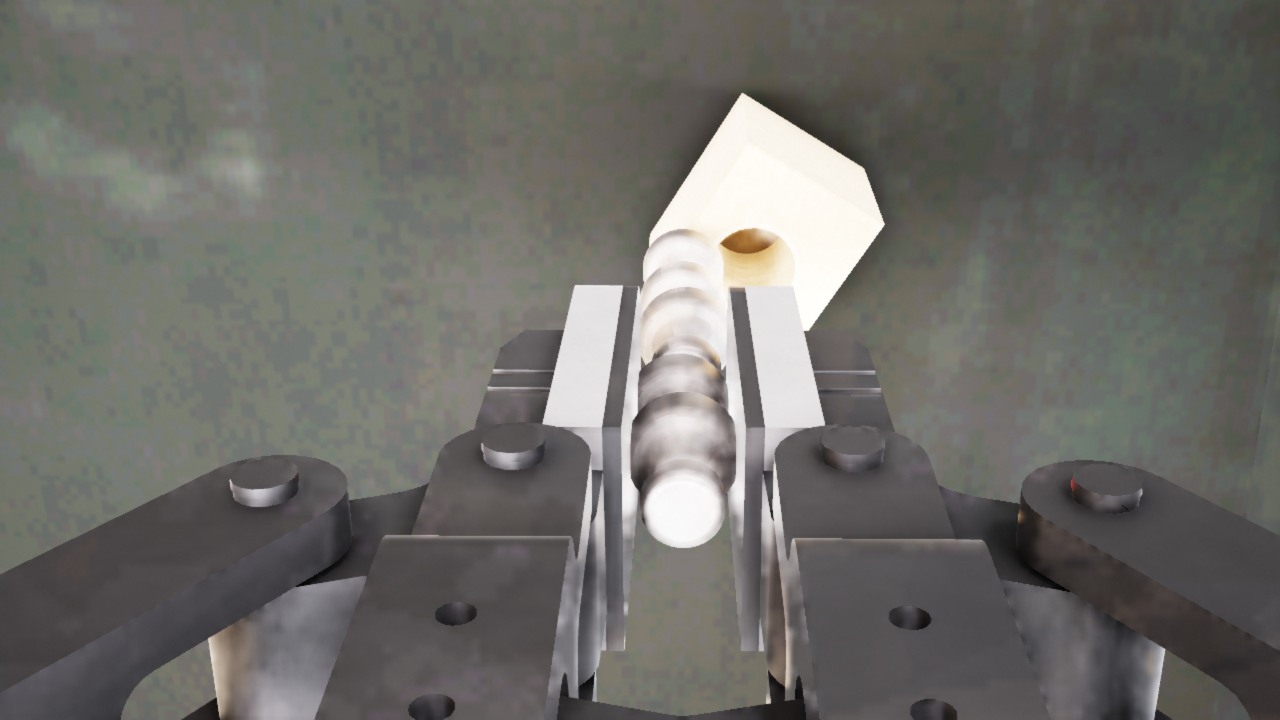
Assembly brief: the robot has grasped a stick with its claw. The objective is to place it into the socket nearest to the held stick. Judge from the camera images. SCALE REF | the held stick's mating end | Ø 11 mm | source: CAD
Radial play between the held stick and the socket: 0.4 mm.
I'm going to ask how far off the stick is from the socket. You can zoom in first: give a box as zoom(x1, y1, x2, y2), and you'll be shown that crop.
zoom(530, 140, 930, 540)
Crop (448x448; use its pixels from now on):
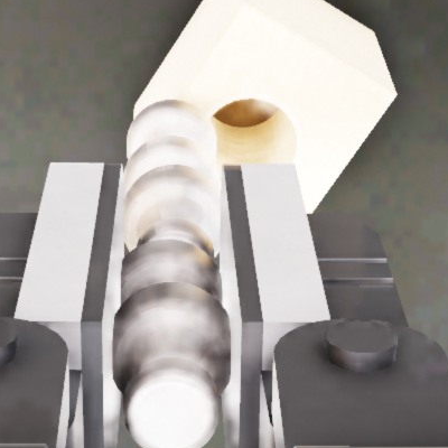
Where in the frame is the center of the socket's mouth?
(249, 144)
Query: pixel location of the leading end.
(171, 141)
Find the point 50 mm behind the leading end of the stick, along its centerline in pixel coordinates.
(170, 287)
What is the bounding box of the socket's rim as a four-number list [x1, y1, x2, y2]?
[201, 98, 297, 188]
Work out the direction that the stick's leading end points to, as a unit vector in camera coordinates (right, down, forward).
[0.03, -0.33, 0.94]
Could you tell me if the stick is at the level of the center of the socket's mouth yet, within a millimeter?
Yes
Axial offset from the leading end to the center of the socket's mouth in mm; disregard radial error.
0.4 mm
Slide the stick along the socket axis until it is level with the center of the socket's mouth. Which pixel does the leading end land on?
(171, 140)
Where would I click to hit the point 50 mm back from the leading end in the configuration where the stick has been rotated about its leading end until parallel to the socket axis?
(167, 322)
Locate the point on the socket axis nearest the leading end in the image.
(249, 145)
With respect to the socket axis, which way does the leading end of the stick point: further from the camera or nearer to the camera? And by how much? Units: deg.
Further, 4°
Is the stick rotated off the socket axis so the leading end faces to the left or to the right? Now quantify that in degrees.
Left, 1°
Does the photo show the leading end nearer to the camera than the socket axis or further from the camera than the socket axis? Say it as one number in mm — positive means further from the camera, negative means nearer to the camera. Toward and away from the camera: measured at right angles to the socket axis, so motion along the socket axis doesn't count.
-0.9
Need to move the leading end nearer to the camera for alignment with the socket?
No
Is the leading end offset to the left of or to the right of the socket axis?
Left
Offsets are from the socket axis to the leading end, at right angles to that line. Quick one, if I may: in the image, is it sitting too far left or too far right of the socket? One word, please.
left
